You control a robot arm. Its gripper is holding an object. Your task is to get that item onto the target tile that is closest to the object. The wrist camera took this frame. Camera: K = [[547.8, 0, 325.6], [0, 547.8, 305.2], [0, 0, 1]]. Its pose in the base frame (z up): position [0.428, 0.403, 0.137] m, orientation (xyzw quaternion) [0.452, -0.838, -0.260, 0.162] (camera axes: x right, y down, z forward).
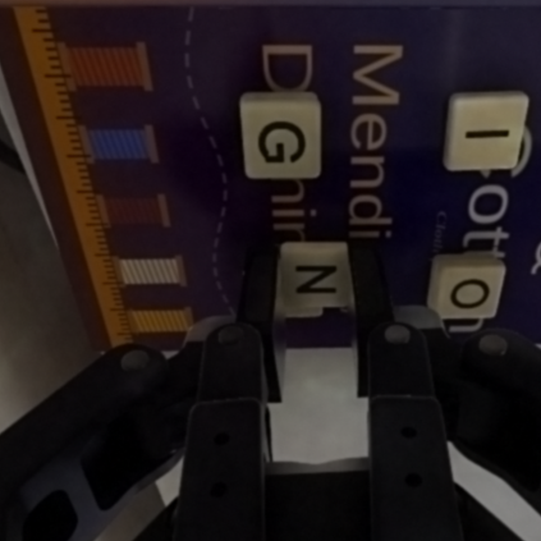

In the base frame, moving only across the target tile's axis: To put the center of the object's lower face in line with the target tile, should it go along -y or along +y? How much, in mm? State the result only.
12.6 mm +y
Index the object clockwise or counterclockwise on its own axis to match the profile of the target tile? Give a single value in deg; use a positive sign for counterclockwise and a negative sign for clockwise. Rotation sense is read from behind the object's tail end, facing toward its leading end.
+1
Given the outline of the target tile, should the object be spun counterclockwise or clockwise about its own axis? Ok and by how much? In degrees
1° counterclockwise
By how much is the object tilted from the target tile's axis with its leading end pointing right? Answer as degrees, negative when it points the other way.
0
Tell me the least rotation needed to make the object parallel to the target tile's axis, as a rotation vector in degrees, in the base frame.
[-1, -1, 0]
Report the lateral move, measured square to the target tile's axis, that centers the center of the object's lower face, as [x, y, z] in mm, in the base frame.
[-5.8, 12.6, 0.0]
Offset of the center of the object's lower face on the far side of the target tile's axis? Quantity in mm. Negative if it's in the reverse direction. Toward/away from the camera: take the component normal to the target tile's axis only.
-11.9
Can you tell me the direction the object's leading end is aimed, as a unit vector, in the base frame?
[-0.01, 0.01, -1.00]
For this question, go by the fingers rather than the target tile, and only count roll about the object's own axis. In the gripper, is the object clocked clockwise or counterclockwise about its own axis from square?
clockwise
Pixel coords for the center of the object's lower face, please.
[315, 271]
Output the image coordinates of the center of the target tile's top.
[291, 293]
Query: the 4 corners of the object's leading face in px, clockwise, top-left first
[280, 241], [351, 241], [348, 299], [282, 300]
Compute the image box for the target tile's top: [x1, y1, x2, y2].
[256, 265, 323, 319]
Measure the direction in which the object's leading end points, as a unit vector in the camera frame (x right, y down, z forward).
[-0.04, -0.57, 0.82]
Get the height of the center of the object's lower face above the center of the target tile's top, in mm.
6.7
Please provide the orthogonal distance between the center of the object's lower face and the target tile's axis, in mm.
13.9
